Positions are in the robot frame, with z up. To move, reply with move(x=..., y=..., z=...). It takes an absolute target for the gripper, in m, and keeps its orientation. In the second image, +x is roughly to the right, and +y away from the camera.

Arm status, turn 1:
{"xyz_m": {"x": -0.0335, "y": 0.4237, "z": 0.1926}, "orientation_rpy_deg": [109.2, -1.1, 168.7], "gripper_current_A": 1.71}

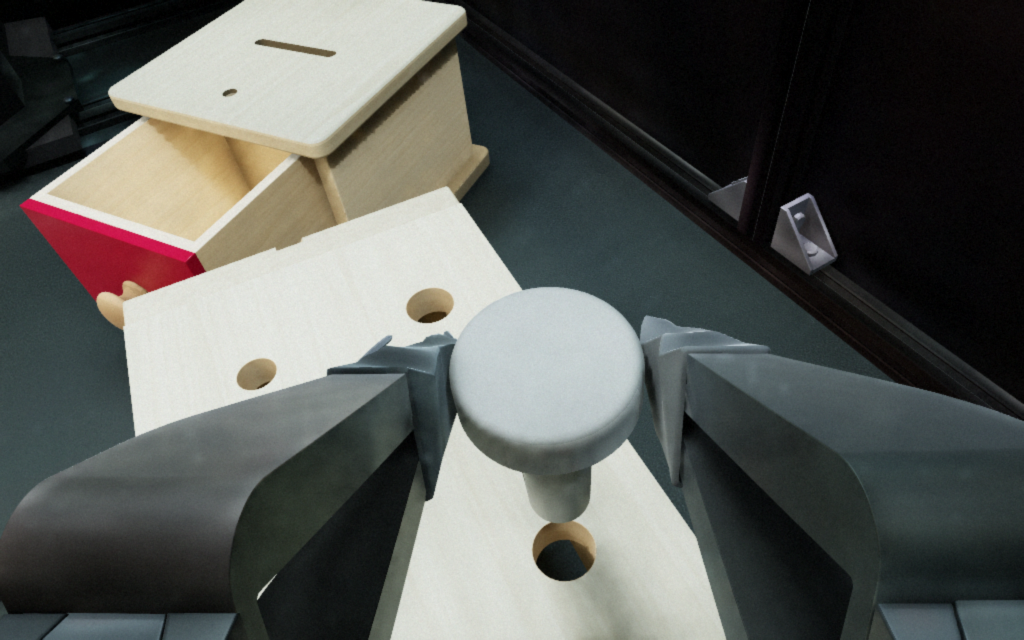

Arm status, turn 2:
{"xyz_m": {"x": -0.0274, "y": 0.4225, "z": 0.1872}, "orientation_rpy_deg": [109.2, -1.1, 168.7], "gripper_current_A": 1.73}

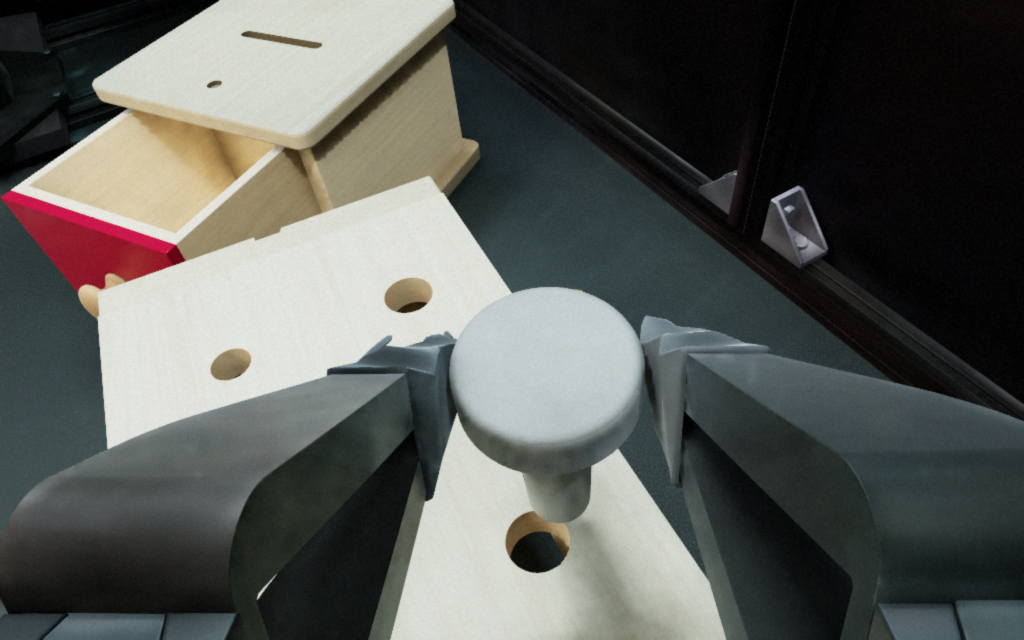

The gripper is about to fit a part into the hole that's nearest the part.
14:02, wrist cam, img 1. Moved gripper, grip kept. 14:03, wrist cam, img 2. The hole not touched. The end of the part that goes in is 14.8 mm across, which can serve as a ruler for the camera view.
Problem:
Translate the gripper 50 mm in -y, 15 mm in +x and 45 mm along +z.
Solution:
move(x=-0.0124, y=0.3725, z=0.2322)
